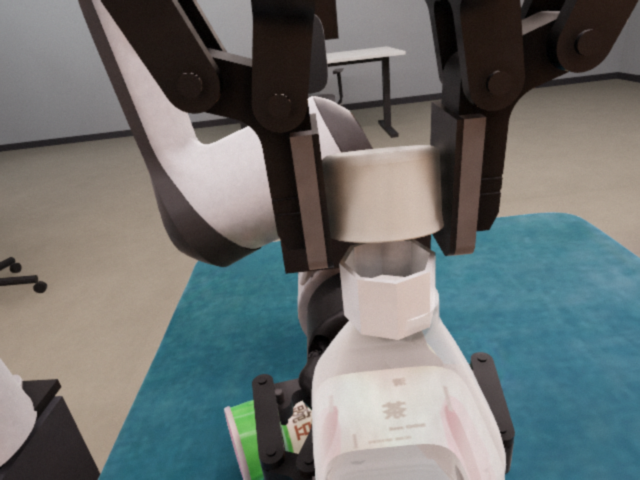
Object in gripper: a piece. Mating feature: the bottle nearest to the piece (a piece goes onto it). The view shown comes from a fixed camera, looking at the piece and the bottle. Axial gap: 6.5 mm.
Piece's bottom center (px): [383, 228]
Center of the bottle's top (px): [387, 257]
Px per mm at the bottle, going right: 3.7
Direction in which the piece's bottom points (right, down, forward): [0.10, 0.97, 0.23]
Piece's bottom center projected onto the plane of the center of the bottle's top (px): [384, 249]
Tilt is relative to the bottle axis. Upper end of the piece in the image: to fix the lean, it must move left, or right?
right
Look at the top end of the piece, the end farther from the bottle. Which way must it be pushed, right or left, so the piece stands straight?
Right
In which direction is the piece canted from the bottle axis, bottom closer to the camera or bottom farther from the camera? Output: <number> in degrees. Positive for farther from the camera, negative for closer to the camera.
-13
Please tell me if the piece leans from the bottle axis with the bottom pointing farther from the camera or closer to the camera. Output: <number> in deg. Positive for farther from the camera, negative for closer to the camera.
-13
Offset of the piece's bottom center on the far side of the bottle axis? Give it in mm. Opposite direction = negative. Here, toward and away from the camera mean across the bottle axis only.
5.0
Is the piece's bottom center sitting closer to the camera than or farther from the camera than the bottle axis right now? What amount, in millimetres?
Farther, 5.0 mm
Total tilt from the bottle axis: 13°
